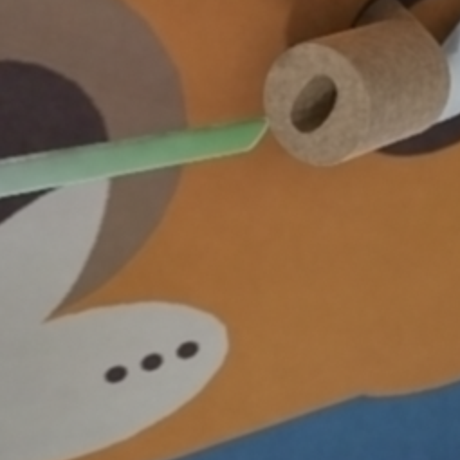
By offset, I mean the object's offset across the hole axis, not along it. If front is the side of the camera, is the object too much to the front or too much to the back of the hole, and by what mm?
Too much to the front, 2 mm.
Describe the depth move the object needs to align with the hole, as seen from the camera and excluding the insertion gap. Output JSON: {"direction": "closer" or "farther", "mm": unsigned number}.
{"direction": "farther", "mm": 2}
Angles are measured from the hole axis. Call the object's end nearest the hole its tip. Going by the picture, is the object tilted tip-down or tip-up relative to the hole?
tip-down
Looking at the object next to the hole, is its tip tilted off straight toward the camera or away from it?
Its tip is tilted off away from the camera.
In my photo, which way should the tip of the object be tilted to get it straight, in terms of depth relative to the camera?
Toward the camera
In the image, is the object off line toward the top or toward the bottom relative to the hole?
Toward the bottom
